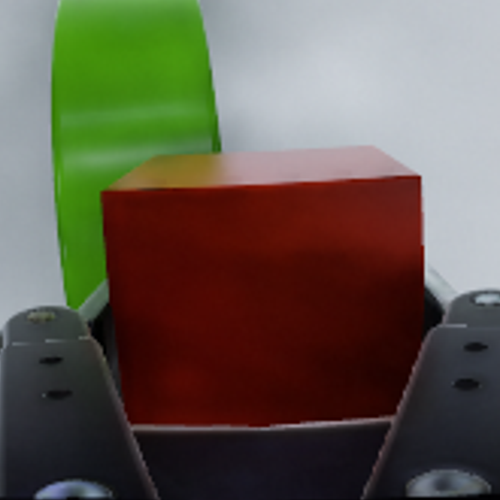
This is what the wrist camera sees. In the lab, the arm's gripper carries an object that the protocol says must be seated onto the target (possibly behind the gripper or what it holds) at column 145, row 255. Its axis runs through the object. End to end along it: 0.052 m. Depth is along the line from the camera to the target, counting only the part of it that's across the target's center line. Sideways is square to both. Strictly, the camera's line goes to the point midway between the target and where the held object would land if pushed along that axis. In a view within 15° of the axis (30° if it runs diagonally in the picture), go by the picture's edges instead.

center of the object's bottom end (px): (268, 259)
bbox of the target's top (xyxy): [54, 197, 235, 311]
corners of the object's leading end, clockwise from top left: (151, 155), (374, 144), (381, 352), (168, 363)
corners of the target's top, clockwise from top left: (54, 210), (227, 197), (235, 296), (66, 311)

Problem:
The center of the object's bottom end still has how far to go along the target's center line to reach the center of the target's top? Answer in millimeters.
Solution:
Can't tell exactly from nearly end-on: roughly 2 to 19 mm. A side view would settle it.
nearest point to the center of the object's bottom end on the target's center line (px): (146, 262)
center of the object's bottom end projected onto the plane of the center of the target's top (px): (263, 252)

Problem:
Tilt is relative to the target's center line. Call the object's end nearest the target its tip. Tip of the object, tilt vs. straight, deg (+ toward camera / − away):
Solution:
-4°

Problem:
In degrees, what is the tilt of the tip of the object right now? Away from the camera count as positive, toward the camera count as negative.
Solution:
+4°

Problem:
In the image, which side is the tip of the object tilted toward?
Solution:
Right

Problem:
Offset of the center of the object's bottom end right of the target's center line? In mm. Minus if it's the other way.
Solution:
26.0

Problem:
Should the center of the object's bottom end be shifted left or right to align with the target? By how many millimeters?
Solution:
left, 26.0 mm

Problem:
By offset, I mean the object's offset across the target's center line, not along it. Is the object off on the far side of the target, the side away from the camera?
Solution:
Yes

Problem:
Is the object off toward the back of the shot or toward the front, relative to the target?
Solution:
Toward the back
